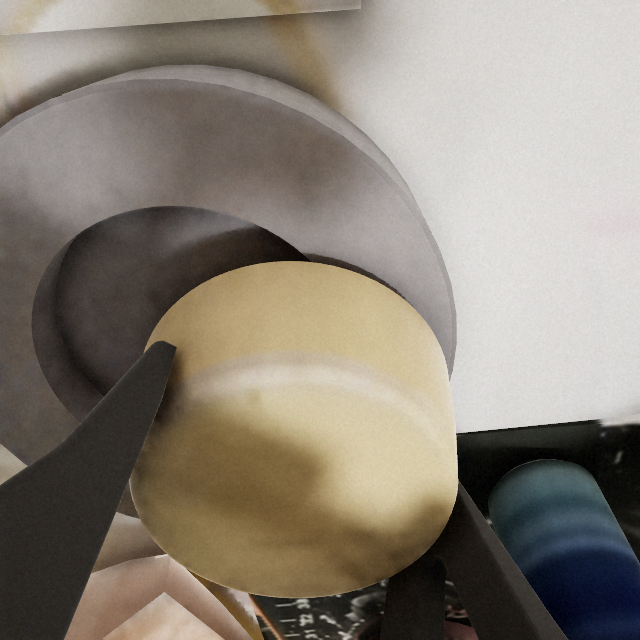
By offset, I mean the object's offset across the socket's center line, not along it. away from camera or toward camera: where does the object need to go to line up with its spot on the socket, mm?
toward camera, 3 mm
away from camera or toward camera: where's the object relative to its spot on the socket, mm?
away from camera, 3 mm
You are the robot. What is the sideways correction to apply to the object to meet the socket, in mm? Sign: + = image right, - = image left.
-22 mm
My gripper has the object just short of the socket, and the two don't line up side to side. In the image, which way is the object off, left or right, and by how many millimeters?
Right, 22 mm
